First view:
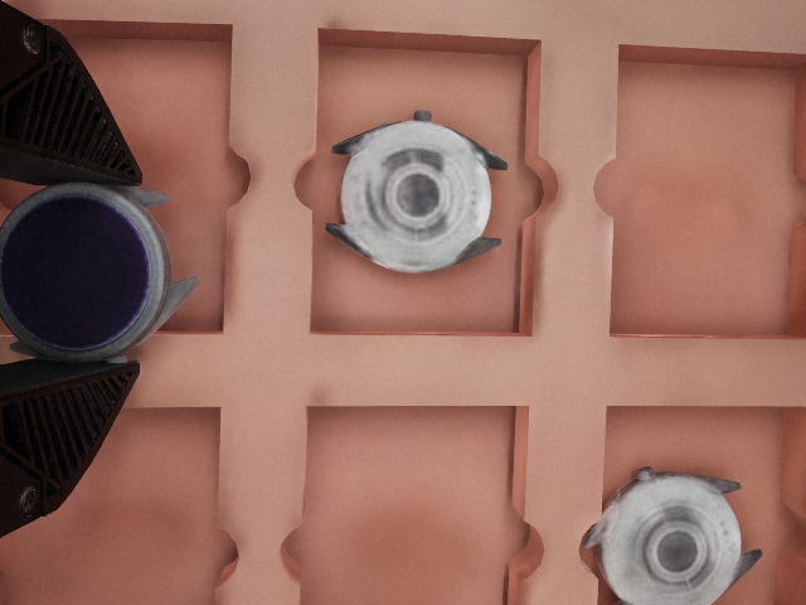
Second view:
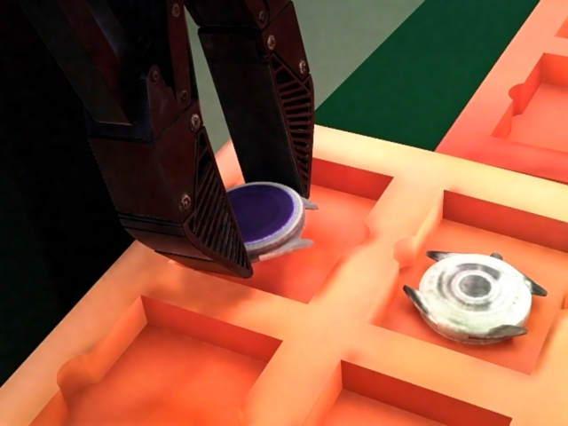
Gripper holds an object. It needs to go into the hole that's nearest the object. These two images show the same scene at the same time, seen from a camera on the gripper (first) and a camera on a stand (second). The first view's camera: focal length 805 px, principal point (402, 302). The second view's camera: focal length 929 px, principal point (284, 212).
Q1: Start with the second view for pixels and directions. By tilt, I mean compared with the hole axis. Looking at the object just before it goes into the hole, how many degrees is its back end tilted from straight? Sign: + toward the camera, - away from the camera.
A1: -4°
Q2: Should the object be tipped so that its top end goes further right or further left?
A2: right
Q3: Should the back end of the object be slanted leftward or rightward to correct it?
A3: It should be slanted rightward.
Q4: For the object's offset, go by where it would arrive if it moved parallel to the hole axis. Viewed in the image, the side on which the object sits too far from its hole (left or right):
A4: Left
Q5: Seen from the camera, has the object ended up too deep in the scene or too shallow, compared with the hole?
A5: Too shallow
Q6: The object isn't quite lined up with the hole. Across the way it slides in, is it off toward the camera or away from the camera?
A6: toward
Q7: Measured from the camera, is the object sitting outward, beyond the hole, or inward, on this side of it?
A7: Inward
